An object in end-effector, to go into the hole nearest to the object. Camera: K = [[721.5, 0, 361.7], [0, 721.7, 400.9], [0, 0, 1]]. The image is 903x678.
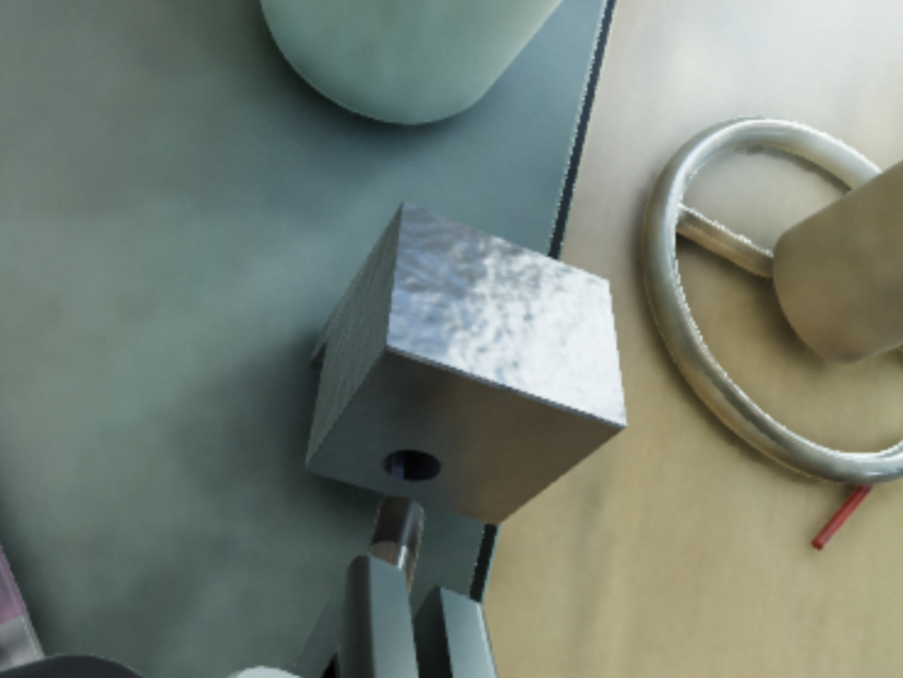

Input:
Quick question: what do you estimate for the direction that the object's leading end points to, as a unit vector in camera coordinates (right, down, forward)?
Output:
[0.21, -0.64, 0.74]

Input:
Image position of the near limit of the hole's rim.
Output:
(413, 450)

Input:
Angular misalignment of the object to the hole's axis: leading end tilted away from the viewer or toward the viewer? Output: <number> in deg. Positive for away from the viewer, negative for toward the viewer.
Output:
+12.7

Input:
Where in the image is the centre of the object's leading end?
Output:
(402, 508)

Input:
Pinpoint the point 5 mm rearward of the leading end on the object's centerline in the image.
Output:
(397, 530)

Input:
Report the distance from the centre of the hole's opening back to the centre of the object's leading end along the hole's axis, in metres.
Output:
0.009 m

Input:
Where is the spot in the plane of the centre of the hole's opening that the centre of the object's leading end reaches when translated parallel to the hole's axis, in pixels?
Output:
(406, 461)
